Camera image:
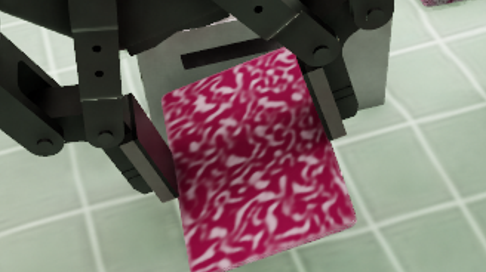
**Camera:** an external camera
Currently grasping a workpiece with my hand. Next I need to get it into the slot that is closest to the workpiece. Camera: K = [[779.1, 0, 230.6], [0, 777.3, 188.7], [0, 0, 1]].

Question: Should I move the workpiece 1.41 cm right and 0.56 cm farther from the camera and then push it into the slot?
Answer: No. Tilt the workpiece's back end 4° right, pivoting on its leading end. Turn it 15° clockwise, as seen from its back end. Then make that move, and guide it straight in.

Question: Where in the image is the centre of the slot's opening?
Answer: (257, 45)

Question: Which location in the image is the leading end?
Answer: (228, 69)

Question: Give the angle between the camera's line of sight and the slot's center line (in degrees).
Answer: 41

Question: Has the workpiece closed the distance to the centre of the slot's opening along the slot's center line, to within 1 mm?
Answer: No

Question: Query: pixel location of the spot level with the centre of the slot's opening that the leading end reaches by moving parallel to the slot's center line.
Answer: (221, 49)

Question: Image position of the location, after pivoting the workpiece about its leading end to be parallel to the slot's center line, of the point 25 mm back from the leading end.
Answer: (244, 111)

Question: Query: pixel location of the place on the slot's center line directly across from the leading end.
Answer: (265, 65)
